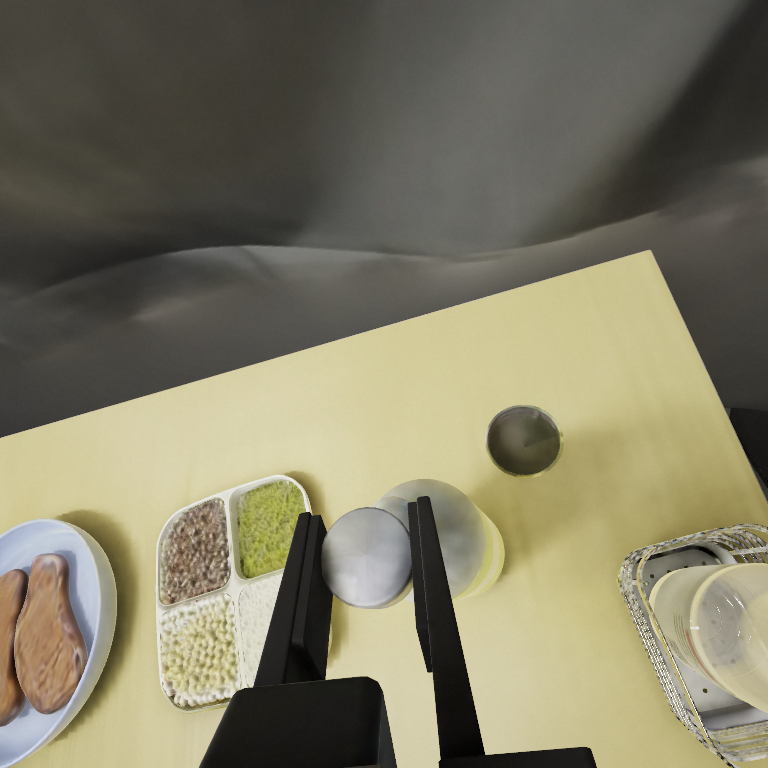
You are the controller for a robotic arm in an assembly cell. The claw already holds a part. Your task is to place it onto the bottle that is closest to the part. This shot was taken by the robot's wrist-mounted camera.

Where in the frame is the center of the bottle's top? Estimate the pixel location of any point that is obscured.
[391, 528]

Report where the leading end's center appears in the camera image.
[377, 562]

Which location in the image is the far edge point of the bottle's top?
[362, 522]

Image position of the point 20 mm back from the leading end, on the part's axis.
[367, 556]

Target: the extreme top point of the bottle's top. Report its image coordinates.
[397, 496]

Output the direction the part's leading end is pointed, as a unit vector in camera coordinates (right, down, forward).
[0.14, 0.44, 0.89]

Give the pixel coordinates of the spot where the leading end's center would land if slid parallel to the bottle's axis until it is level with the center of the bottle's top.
[407, 564]

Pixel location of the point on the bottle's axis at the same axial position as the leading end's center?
[360, 518]

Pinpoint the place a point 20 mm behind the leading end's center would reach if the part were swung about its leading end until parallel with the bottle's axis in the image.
[356, 560]

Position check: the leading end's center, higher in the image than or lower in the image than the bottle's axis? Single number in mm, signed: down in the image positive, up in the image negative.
+13

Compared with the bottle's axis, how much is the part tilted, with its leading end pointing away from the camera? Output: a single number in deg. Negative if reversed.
+8.9

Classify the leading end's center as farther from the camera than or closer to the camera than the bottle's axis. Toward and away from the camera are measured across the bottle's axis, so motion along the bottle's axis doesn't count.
closer

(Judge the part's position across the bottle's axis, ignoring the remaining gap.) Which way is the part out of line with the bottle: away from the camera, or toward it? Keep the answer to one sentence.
It is out of line toward the camera.

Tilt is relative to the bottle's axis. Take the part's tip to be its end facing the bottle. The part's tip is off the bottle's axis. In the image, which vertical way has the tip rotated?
Down

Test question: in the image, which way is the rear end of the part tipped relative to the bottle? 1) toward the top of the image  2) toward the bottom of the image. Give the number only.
1

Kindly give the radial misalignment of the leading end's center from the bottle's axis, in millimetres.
16 mm
